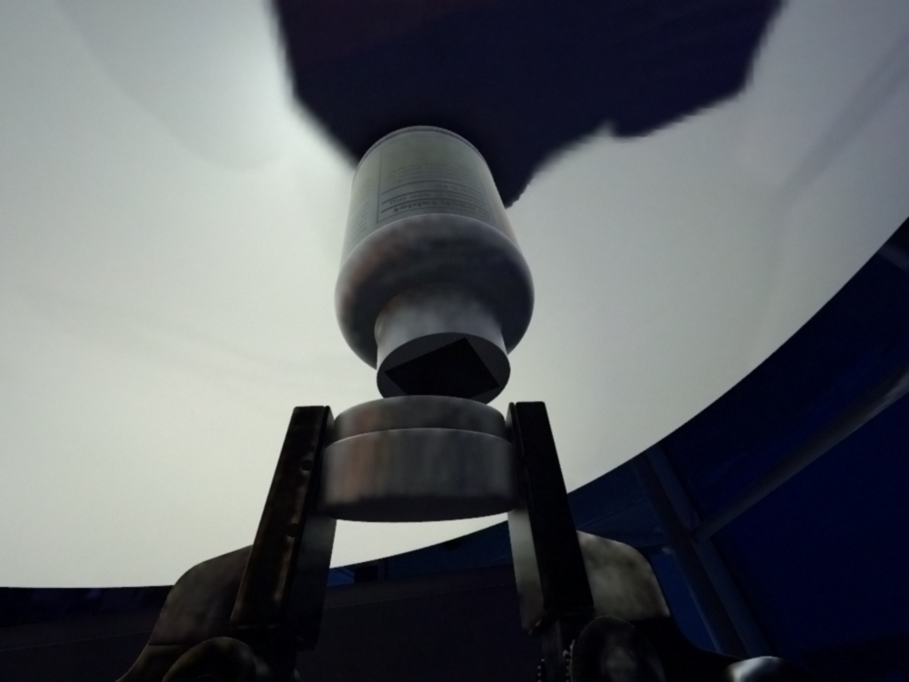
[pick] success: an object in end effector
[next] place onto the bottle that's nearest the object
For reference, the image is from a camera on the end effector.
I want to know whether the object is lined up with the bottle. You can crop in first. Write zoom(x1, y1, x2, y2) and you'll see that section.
zoom(320, 250, 620, 550)
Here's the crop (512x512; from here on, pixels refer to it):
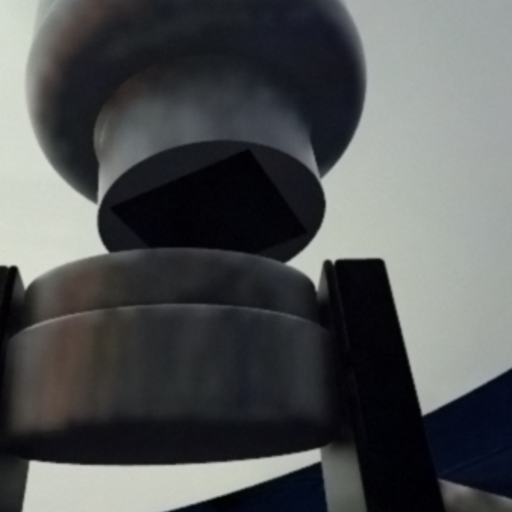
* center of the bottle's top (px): (212, 221)
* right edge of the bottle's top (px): (326, 211)
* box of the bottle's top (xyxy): [96, 139, 325, 286]
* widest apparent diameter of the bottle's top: 231 px
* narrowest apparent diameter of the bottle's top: 145 px
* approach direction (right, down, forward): [-0.11, -0.71, 0.69]
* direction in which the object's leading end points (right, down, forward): [-0.04, -0.87, 0.50]
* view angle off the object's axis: 72.3°
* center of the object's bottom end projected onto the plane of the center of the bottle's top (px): (168, 226)
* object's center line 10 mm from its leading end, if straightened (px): (177, 376)

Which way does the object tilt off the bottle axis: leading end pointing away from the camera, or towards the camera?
towards

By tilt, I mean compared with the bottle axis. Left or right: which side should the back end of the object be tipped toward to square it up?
Right

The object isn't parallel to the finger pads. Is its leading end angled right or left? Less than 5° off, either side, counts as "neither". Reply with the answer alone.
neither
